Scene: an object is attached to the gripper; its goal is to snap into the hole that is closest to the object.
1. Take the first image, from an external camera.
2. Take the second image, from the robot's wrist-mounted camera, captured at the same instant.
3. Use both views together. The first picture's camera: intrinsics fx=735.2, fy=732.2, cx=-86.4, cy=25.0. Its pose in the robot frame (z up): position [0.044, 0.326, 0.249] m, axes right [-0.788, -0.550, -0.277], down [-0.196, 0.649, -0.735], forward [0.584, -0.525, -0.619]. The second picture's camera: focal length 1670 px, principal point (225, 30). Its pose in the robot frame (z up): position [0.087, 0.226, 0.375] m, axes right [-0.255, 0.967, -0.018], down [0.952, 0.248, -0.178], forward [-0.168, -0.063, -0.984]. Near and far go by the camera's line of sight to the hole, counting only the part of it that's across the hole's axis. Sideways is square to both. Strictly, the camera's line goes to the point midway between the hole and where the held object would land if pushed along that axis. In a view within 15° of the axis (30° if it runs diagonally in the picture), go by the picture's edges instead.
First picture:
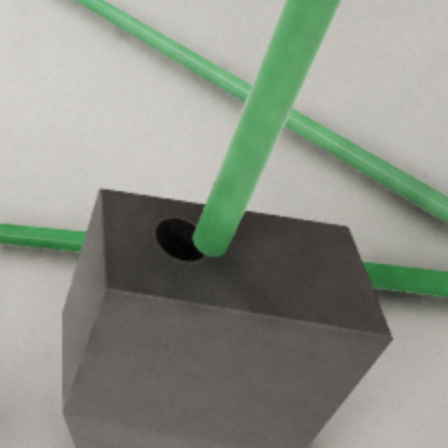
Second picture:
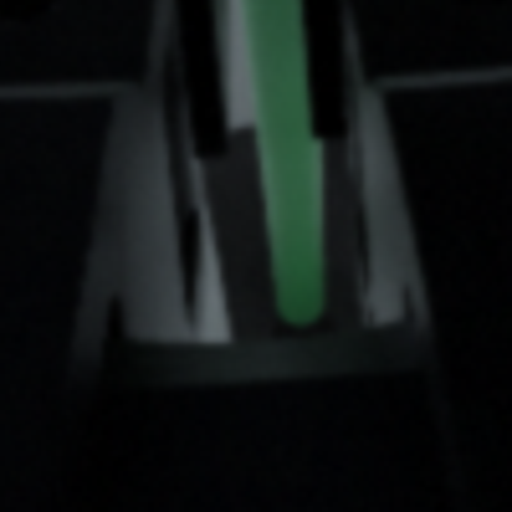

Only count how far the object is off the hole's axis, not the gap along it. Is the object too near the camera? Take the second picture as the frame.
No
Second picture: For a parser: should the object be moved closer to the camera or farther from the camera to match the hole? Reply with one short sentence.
It should be moved closer to the camera.
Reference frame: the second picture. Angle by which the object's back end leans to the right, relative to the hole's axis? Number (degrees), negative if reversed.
5
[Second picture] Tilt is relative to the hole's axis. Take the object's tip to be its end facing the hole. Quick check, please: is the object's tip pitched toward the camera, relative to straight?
No
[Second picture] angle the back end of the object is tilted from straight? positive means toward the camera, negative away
+6°
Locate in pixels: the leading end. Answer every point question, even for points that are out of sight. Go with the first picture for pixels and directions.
(210, 241)
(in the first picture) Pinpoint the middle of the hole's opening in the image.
(181, 239)
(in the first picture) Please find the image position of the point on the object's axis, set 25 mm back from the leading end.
(237, 176)
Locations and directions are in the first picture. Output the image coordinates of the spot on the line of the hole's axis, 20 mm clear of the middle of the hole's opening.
(206, 181)
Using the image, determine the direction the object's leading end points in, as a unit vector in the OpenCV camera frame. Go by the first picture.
[0.05, 0.74, 0.67]
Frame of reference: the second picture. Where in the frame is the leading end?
(300, 302)
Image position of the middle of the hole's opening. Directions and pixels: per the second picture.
(304, 340)
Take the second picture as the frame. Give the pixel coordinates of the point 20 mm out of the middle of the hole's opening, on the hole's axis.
(285, 304)
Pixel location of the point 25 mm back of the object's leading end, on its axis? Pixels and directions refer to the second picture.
(296, 262)
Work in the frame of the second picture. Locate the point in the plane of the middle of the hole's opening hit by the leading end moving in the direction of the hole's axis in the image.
(301, 305)
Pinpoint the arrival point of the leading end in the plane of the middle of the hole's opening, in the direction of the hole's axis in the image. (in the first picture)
(208, 245)
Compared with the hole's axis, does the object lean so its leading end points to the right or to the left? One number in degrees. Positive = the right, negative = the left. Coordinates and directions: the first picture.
1
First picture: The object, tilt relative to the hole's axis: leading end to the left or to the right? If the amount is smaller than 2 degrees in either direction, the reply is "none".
none
